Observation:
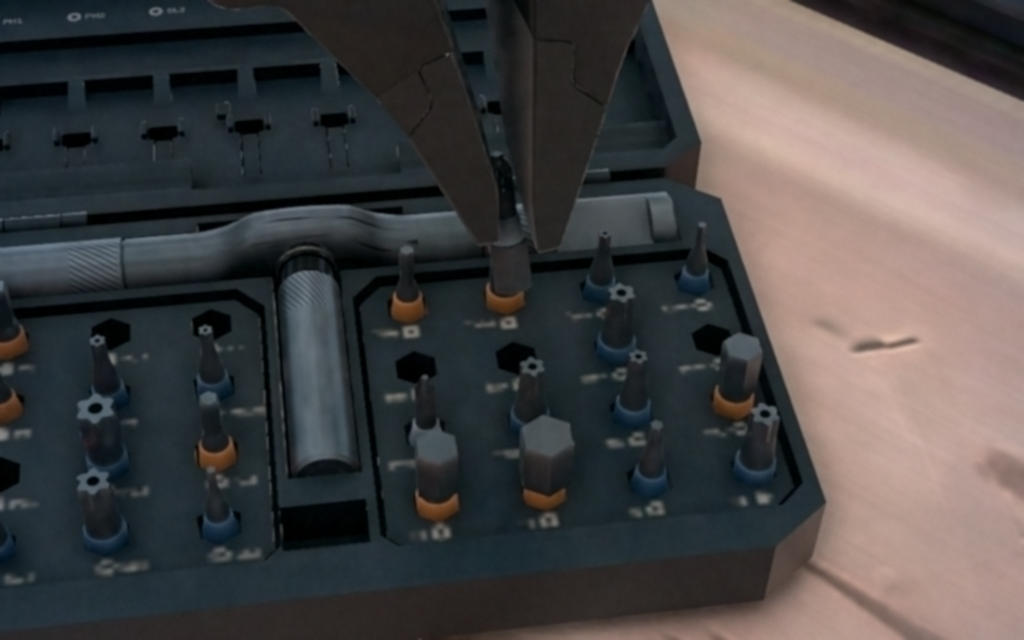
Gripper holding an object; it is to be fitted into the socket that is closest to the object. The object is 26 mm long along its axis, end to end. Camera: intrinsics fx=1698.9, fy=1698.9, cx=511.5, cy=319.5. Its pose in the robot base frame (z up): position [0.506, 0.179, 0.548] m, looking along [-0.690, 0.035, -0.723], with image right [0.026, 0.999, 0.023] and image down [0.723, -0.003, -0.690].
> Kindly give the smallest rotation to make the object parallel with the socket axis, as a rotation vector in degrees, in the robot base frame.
[-7, 14, 0]

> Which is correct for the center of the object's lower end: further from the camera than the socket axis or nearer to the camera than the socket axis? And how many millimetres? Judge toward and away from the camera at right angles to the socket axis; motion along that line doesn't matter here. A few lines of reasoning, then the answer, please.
Lower end at (512, 285), socket at (516, 358)
Gap along the axis ≈ 15.2 mm
Pushed straight in, it lands at (510, 345)
Its miss has a component of 12.4 px further from the camera
Scale that way ≈ 4.12 px/mm
Offset = 12.4 / 4.12 = 3.0 mm
So: further, 3.0 mm

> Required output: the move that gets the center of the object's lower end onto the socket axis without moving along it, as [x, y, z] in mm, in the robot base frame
[3.1, 1.0, 0.0]

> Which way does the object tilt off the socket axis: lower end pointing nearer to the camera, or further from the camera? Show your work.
If it were straight, the object would be seen about 45° from end-on
It's seen about 59° from end-on
Its top leans 59 - 45 = 14° further from the camera, so its lower end points nearer to the camera
So: nearer

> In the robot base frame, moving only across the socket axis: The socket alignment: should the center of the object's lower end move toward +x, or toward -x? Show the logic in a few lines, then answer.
Move to the right ≈ 1.1 mm, along [0.05, 1.00, 0.00]
Move further from the camera ≈ -3.0 mm, along [-1.00, 0.05, 0.00]
x: 1.1 × 0.05 + -3.0 × -1.0 = 3.1 mm
So: +x

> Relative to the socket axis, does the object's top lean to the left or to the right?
left

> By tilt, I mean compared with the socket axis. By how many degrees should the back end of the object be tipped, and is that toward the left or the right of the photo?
8°, toward the right.

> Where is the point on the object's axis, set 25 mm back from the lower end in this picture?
(496, 157)

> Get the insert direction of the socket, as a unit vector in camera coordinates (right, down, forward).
[-0.02, 0.69, 0.72]

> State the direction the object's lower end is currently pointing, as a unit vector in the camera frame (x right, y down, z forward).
[0.11, 0.84, 0.53]

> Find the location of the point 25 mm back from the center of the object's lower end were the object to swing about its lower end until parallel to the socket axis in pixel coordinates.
(516, 177)
